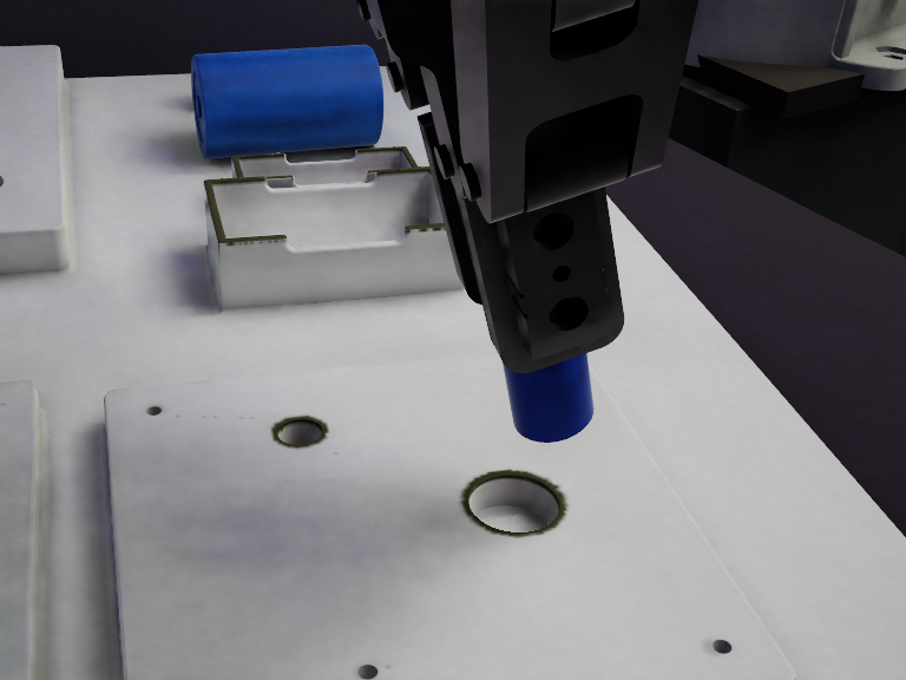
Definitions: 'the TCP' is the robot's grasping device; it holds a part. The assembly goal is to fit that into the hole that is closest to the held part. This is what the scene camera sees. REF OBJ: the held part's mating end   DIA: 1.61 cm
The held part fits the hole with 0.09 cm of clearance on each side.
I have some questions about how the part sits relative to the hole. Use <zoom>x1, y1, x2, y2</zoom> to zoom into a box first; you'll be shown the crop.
<zoom>420, 290, 730, 600</zoom>
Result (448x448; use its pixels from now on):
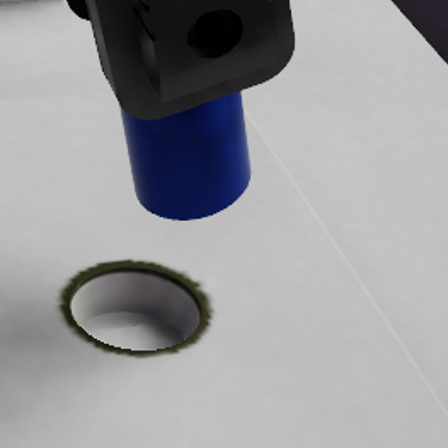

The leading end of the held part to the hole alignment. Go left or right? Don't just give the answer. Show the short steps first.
Lower end at (193, 182), hole at (135, 306)
Gap along the axis ≈ 20.8 mm
Pushed straight in, it lands at (178, 306)
Its miss has a component of 42.8 px right
Scale that way ≈ 7.26 px/mm
Offset = 42.8 / 7.26 = 5.9 mm
Final answer: Left

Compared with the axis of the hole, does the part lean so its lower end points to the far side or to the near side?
Far side

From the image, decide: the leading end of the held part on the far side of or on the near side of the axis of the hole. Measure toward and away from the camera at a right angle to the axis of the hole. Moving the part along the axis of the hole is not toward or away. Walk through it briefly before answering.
Lower end at (193, 182), hole at (135, 306)
Gap along the axis ≈ 20.8 mm
Pushed straight in, it lands at (178, 306)
Its miss has a component of 5.3 px to the far side
Scale that way ≈ 4.56 px/mm
Offset = 5.3 / 4.56 = 1.2 mm
Final answer: Far side
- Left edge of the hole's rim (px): (70, 298)
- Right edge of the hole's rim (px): (200, 314)
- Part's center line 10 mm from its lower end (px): (184, 125)
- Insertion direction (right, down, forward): [-0.06, 0.85, 0.52]
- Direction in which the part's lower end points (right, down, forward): [0.17, 0.77, 0.61]
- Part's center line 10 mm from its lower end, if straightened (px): (201, 119)
